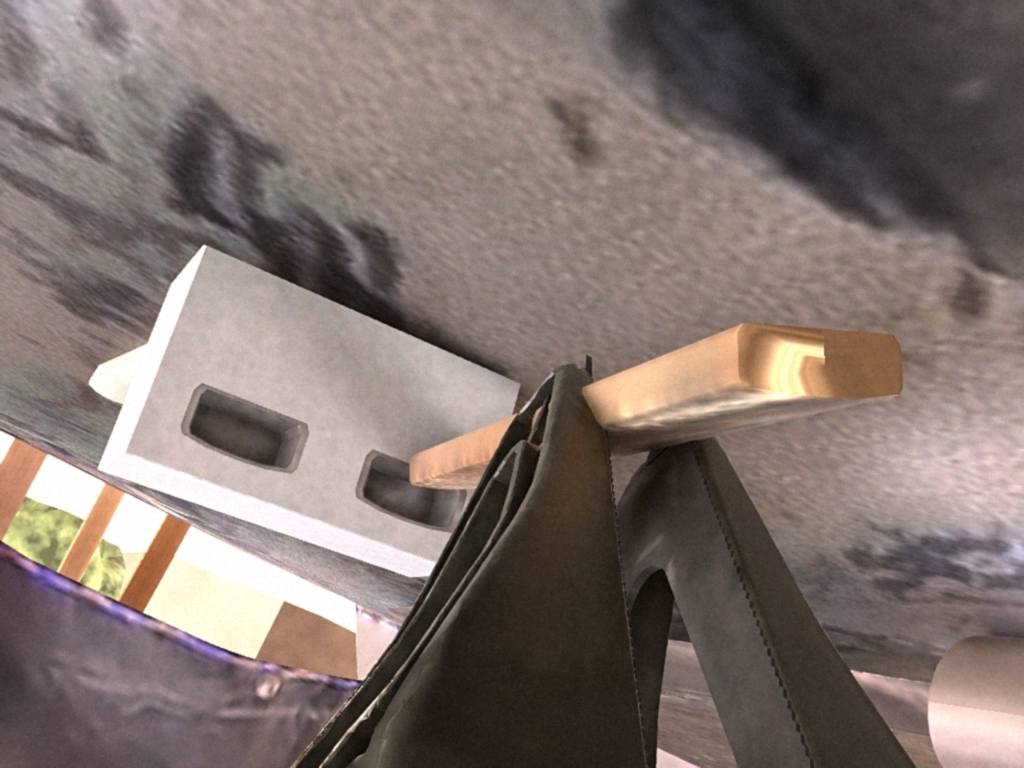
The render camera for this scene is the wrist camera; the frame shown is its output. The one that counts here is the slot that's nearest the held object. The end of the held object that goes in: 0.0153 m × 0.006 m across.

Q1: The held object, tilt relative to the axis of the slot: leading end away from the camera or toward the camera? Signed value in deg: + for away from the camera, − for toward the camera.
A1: 9
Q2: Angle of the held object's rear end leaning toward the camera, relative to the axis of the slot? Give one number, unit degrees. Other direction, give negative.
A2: 9
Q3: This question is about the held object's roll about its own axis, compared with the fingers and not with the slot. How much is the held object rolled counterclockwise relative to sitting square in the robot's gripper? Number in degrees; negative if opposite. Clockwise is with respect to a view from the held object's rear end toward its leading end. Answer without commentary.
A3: 23
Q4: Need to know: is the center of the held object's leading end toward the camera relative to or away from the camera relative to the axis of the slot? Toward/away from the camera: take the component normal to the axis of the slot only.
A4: Away
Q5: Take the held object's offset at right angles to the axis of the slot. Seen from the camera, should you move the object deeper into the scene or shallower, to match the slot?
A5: Shallower
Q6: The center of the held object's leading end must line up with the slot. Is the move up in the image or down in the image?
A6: Down
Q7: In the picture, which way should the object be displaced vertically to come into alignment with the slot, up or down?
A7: Down
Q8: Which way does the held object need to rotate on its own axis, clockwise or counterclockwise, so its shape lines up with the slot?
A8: Clockwise
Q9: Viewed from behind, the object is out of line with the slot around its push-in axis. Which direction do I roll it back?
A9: Clockwise
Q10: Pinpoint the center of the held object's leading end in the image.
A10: [449, 472]
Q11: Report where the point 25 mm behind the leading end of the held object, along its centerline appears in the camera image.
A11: [494, 459]
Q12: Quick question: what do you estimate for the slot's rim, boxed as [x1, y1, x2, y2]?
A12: [362, 457, 460, 527]
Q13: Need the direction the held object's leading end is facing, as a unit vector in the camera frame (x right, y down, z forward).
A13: [-0.34, 0.16, 0.93]
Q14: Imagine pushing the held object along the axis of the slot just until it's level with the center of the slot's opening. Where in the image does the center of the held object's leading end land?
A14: [446, 473]
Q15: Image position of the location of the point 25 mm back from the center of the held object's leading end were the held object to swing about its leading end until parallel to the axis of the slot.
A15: [515, 457]
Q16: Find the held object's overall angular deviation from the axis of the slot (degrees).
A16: 9
